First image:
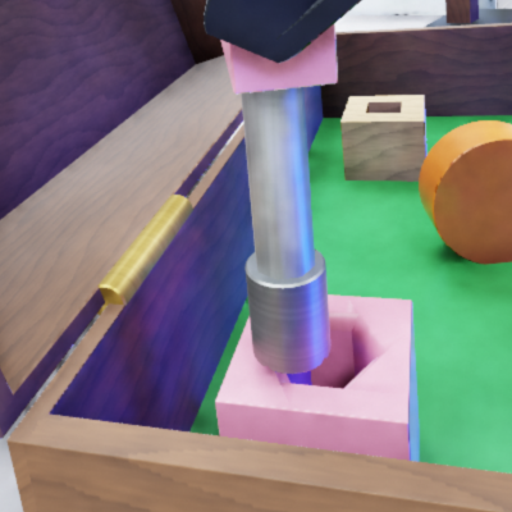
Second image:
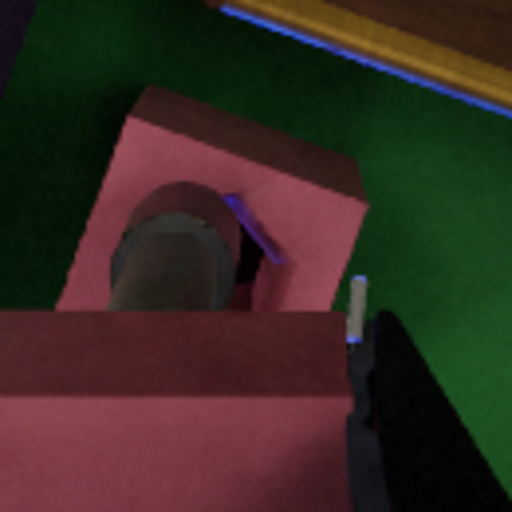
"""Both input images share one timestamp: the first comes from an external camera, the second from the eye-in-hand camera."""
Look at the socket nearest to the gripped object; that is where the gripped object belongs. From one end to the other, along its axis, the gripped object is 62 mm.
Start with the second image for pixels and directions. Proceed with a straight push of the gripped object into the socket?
No. Shift the gripped object 2 mm to the right and 5 mm toward the bottom of the picture. Then guide it straight in.
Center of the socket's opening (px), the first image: (322, 345)
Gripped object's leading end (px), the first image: (291, 347)
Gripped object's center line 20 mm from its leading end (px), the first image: (282, 223)
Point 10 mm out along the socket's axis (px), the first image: (316, 286)
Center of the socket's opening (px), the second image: (203, 281)
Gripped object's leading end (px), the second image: (183, 238)
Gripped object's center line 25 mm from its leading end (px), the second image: (161, 311)
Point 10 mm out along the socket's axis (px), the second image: (198, 308)
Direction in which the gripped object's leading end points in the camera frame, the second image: [-0.01, 0.00, 1.00]
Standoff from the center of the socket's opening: 2 mm
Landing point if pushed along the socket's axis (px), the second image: (185, 233)
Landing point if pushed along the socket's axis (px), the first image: (292, 358)

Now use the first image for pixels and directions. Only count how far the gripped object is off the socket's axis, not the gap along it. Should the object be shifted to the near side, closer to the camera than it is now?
No

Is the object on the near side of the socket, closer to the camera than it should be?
Yes
